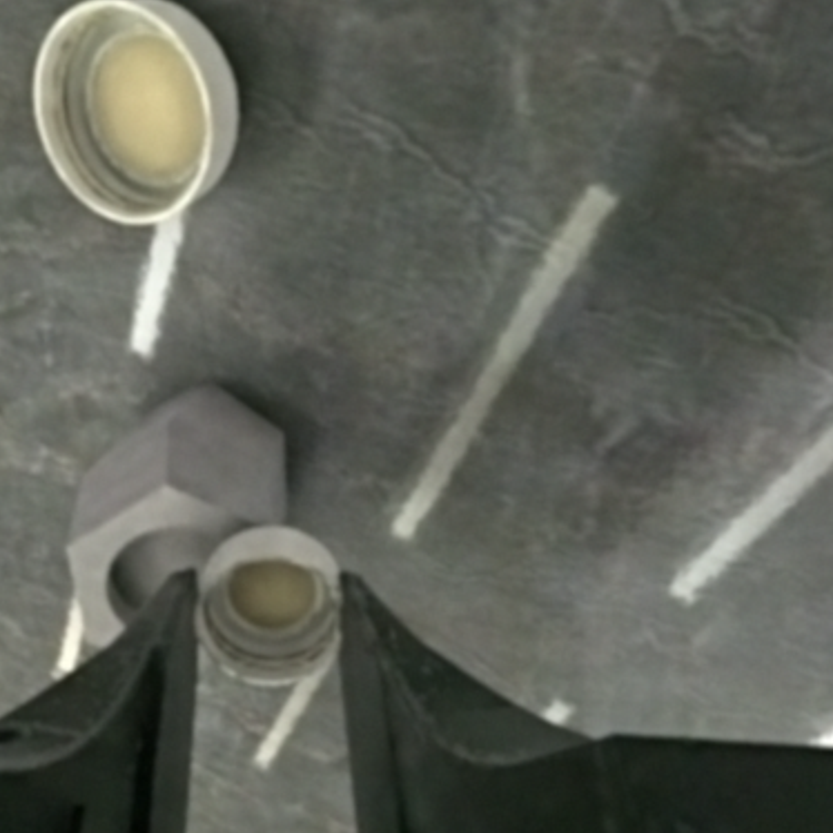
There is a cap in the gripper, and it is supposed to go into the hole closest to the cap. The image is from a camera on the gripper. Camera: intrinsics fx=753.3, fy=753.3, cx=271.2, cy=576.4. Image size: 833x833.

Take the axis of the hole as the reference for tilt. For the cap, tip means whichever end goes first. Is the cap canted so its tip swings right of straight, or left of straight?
Right
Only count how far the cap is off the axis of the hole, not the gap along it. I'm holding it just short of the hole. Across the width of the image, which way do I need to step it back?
To the left.
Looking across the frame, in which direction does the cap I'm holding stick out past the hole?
To the right.
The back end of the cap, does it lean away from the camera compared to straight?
No
